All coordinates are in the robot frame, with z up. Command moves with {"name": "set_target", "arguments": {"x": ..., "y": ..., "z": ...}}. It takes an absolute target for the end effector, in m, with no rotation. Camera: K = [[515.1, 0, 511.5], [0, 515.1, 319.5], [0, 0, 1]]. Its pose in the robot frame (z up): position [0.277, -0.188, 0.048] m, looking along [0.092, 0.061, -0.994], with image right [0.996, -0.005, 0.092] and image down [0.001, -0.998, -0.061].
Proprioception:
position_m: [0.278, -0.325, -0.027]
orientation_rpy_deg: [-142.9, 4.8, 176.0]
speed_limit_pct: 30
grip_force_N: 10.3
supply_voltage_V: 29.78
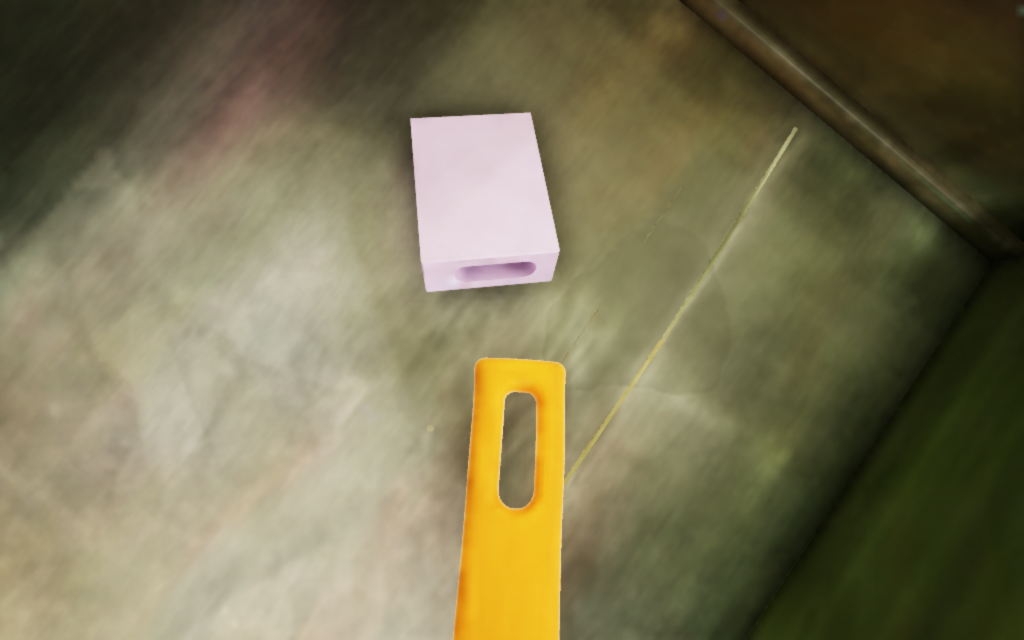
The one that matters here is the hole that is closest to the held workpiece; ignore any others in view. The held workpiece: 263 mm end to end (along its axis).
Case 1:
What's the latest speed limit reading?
30%
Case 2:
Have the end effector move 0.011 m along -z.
{"name": "set_target", "arguments": {"x": 0.278, "y": -0.325, "z": -0.038}}
